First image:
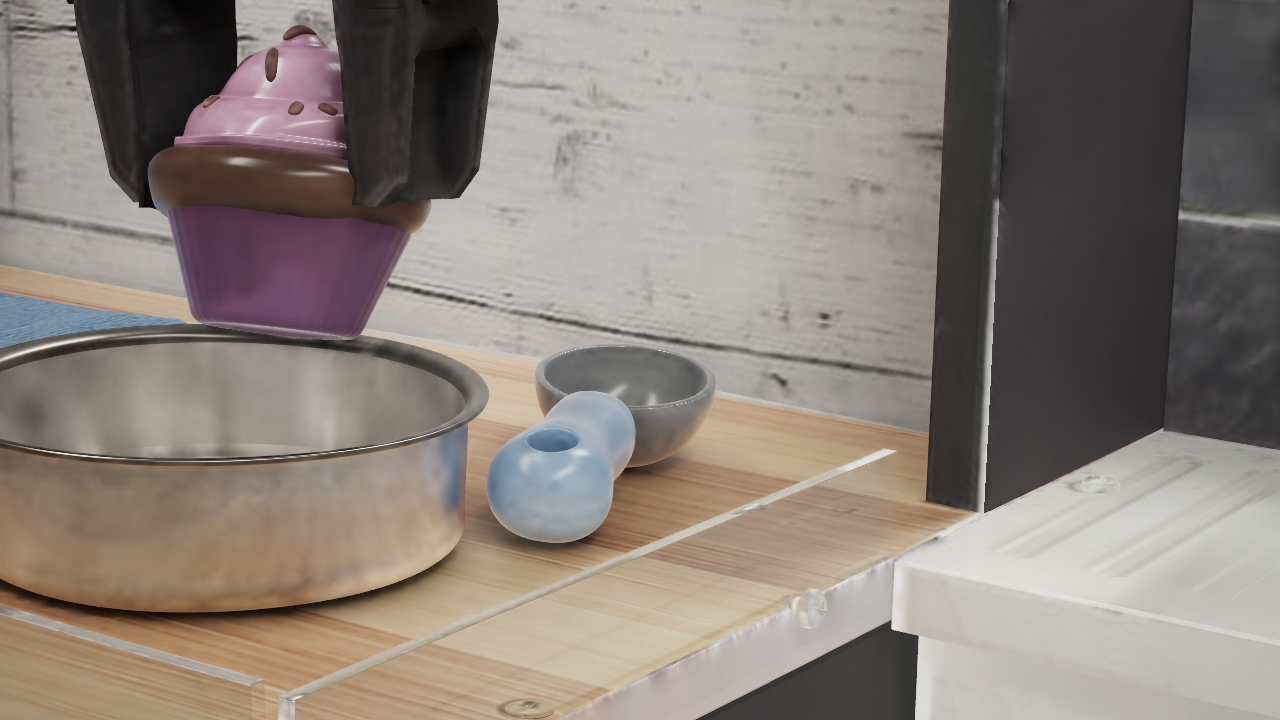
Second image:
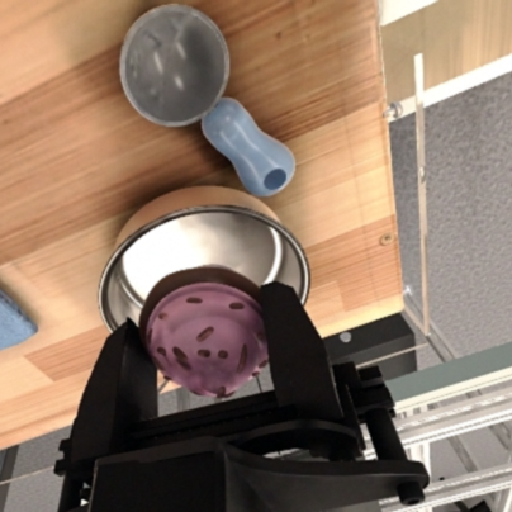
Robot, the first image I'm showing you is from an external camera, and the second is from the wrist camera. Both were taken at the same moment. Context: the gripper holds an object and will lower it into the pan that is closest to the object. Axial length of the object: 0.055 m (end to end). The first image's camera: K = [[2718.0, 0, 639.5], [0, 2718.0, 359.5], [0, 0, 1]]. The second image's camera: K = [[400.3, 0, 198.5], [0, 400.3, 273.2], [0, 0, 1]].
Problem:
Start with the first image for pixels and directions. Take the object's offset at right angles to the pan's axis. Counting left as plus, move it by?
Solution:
11 mm

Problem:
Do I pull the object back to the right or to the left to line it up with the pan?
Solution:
left

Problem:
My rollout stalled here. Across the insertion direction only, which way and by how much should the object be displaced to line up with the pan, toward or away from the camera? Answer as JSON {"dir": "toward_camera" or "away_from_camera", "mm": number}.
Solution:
{"dir": "toward_camera", "mm": 5}

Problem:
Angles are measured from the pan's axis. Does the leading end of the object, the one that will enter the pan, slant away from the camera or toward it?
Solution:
toward

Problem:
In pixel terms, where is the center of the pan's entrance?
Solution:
(215, 392)

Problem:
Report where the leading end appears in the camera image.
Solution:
(275, 331)

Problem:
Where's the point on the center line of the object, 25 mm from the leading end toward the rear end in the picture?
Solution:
(291, 194)

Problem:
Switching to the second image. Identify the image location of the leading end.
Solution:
(212, 294)

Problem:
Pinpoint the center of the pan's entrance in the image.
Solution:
(208, 298)

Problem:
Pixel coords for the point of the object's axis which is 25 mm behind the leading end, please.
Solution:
(209, 328)

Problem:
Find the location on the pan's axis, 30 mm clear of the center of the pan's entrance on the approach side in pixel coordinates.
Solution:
(217, 349)

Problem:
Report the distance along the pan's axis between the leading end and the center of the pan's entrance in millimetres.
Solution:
10 mm

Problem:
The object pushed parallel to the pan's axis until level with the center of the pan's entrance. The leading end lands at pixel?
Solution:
(209, 279)

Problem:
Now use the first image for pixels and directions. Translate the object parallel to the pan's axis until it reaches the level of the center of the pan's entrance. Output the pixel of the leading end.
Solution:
(276, 385)

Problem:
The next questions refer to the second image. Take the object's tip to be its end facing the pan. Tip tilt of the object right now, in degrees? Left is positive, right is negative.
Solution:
-9°

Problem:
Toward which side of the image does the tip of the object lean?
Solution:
Right
